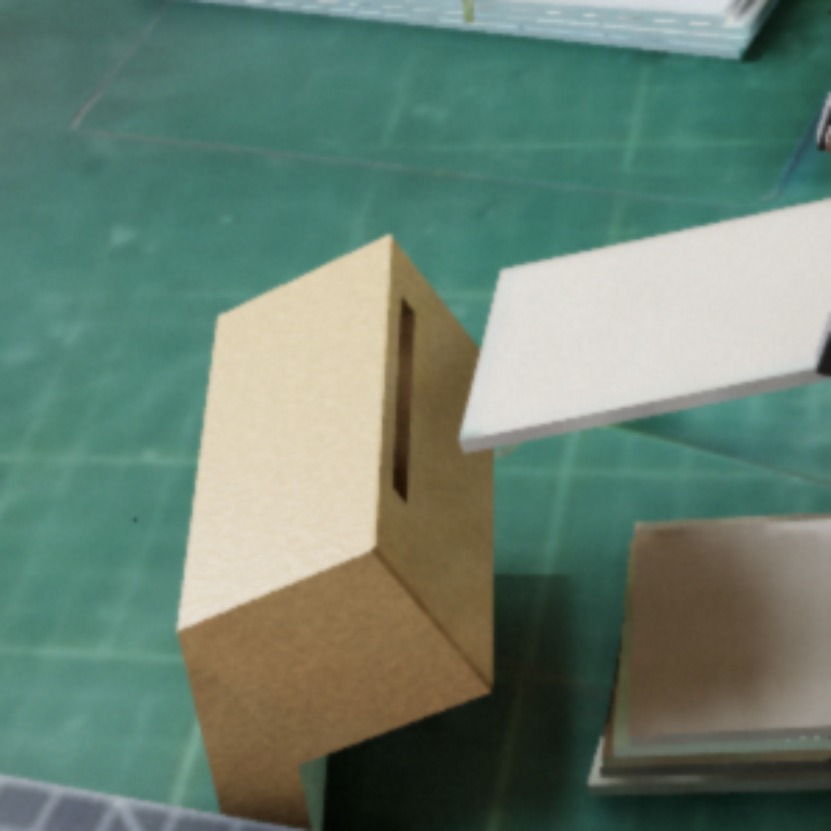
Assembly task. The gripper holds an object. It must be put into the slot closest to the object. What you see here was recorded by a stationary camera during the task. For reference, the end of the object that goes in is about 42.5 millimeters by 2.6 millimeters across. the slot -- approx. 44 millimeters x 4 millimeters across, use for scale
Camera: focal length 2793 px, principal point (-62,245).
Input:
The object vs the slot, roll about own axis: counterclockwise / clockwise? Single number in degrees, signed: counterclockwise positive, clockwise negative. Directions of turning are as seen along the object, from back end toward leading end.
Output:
-6
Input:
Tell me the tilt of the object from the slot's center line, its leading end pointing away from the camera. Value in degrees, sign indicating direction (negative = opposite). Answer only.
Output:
-2
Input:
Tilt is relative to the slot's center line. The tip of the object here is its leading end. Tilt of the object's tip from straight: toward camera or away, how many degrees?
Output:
Toward, 2°
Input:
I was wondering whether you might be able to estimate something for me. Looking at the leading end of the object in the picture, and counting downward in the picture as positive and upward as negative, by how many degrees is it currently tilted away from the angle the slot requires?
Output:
-12°
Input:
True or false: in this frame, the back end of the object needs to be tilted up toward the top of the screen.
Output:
True
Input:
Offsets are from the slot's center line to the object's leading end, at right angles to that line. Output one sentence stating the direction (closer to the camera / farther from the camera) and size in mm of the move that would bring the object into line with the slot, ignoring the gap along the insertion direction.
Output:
Move it 5.2 mm closer to the camera.
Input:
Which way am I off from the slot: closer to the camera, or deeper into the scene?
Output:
Deeper into the scene.
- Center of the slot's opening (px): (403,395)
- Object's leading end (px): (479,358)
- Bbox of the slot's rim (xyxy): [391, 294, 414, 504]
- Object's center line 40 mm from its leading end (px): (748,302)
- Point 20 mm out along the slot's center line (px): (522,342)
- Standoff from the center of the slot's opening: 0.0112 m
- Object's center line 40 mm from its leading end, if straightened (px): (726,249)
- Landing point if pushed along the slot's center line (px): (414,387)
